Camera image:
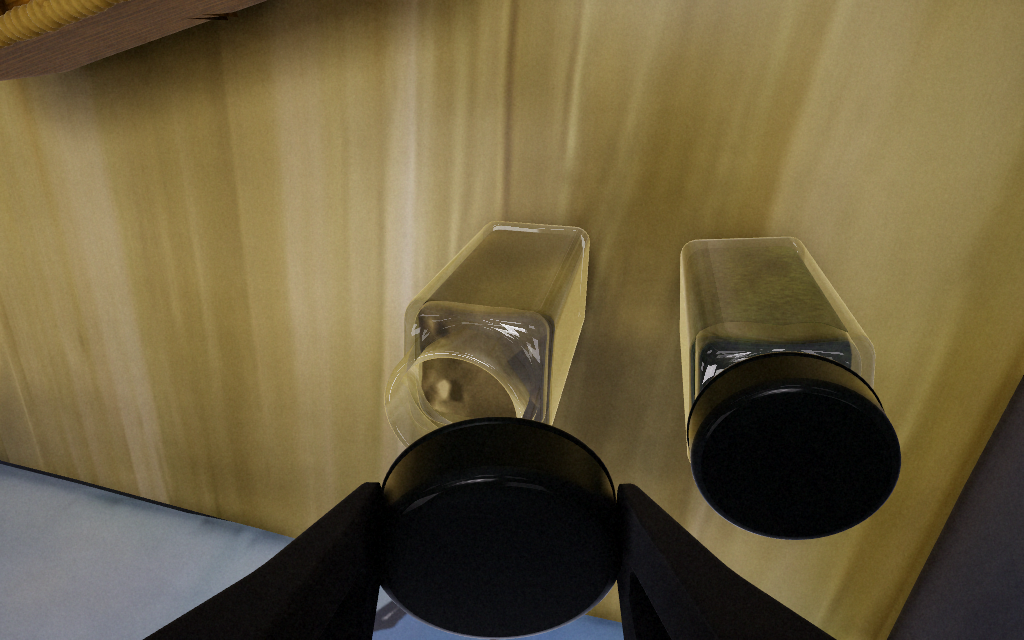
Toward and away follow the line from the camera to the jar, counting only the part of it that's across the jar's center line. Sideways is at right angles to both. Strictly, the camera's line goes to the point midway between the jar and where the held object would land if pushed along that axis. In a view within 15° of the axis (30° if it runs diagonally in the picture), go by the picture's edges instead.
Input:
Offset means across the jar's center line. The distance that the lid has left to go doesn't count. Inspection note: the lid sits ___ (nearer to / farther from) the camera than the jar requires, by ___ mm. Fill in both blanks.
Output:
Nearer to, 12.5 mm
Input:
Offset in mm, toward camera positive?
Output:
12.5 mm
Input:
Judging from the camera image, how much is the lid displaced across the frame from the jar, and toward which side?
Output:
16.7 mm toward the right
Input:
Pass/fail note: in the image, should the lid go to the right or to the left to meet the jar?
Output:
To the left
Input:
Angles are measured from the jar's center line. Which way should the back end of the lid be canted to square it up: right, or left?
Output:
It should be canted left.
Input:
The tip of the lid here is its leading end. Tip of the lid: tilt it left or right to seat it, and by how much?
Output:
Right by 15°
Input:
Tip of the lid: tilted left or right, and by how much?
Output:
Left by 15°
